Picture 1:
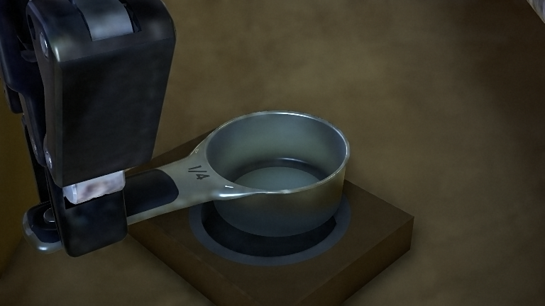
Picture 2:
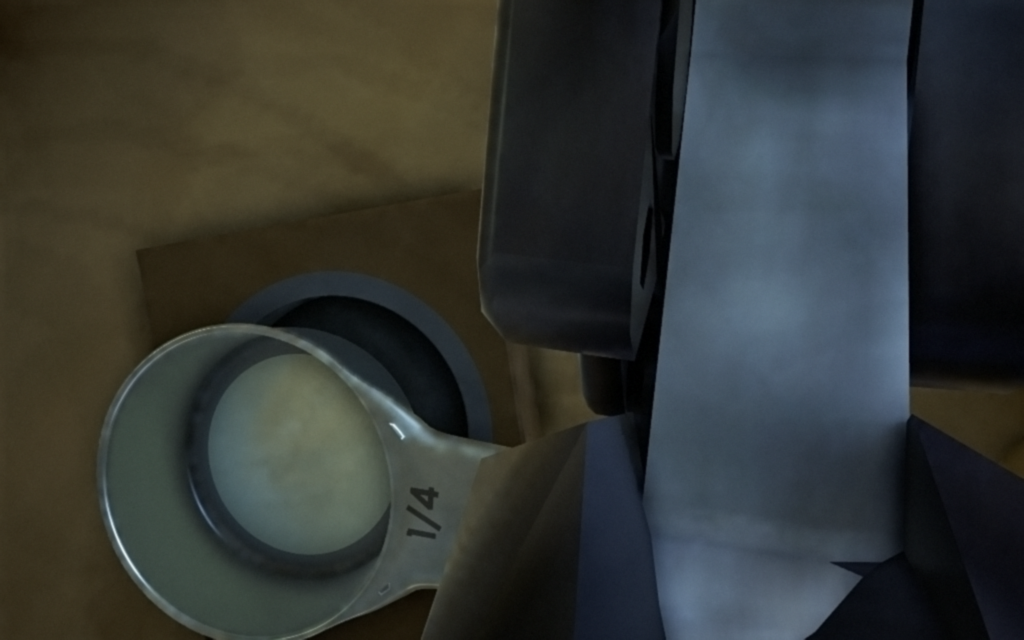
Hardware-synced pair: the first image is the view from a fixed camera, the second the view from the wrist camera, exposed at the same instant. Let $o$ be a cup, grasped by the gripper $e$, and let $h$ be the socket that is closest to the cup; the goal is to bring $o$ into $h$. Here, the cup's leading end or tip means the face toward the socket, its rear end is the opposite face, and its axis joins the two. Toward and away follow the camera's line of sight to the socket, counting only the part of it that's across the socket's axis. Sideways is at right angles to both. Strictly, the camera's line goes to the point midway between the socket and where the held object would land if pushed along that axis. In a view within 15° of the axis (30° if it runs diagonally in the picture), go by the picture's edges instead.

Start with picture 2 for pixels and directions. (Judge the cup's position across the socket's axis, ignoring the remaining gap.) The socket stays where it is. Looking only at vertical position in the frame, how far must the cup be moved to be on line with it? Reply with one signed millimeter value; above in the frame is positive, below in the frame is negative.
+1 mm
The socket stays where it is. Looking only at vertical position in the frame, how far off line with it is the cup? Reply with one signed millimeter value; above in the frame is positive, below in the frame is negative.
-1 mm
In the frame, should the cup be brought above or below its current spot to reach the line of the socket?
Above
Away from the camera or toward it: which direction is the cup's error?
Away from the camera.
